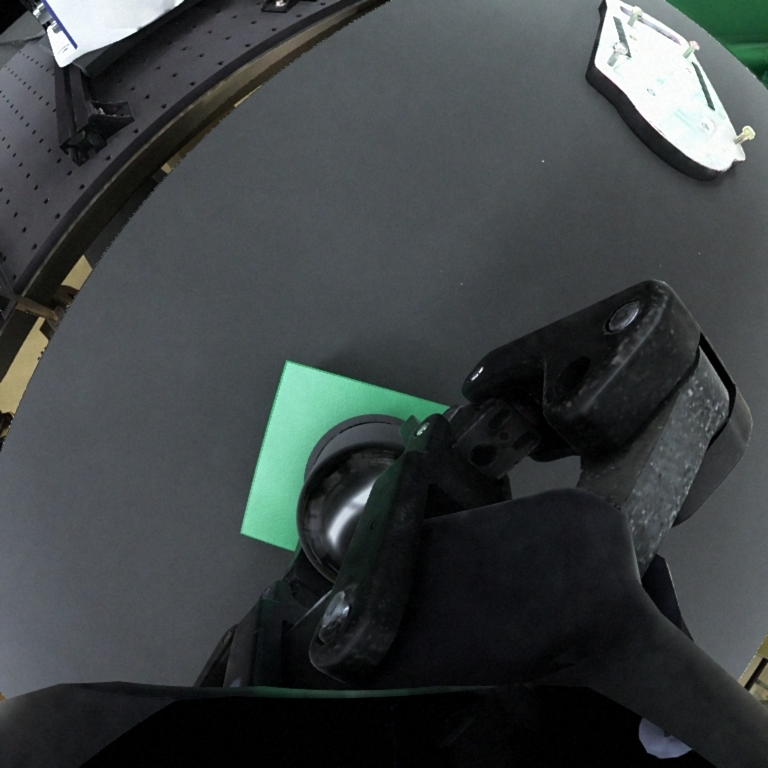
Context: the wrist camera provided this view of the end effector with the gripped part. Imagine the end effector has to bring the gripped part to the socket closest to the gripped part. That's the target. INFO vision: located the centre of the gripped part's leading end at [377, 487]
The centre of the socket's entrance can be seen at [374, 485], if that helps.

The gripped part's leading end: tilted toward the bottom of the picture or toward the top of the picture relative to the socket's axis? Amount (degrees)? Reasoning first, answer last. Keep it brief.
Leading end at [377, 487]
10 mm back along its center line: [377, 495]
If it were straight, that would be at [377, 491]
The difference has a component of 3.7 px toward the bottom of the picture
At about 2.56 px/mm, that's 3.7 / 2.56 = 1.4 mm
Its tail end leans asin(1.4 / 10) = 8° that way, so its leading end points toward the top of the picture
=> up, 8°
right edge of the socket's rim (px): [438, 484]
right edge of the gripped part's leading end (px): [441, 486]
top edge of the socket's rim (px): [374, 421]
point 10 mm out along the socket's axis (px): [375, 489]
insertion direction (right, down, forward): [-0.04, 0.09, 0.99]
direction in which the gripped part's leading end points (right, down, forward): [-0.02, -0.05, 1.00]
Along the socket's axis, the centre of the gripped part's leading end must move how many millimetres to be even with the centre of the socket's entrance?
Unclear from nearly end-on: probably 0 to 11 mm. A side view would help.
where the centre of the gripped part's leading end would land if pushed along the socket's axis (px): [376, 484]
